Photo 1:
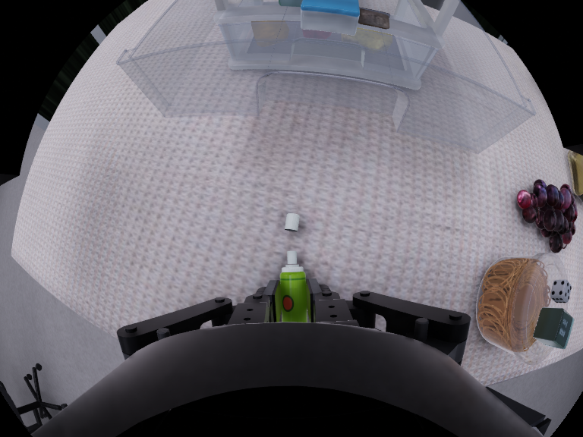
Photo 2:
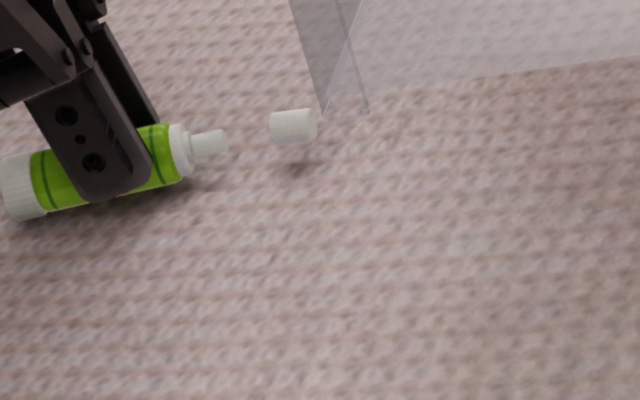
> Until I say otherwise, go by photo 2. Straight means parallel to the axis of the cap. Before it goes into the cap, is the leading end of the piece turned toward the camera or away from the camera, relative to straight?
away

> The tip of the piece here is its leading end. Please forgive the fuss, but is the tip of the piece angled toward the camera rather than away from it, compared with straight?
No

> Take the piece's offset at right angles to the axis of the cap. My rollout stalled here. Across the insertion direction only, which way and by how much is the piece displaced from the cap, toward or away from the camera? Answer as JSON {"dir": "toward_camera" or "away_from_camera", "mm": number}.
{"dir": "toward_camera", "mm": 2.2}

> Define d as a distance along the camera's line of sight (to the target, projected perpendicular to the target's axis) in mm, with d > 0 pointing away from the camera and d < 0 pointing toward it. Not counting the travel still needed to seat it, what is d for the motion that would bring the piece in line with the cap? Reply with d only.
2.2

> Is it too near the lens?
Yes

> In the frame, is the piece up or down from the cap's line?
It's down from the line in the frame.

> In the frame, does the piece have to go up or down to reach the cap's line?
It has to go up in the frame.

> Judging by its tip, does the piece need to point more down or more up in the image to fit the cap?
down

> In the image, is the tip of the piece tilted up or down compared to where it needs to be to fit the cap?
up
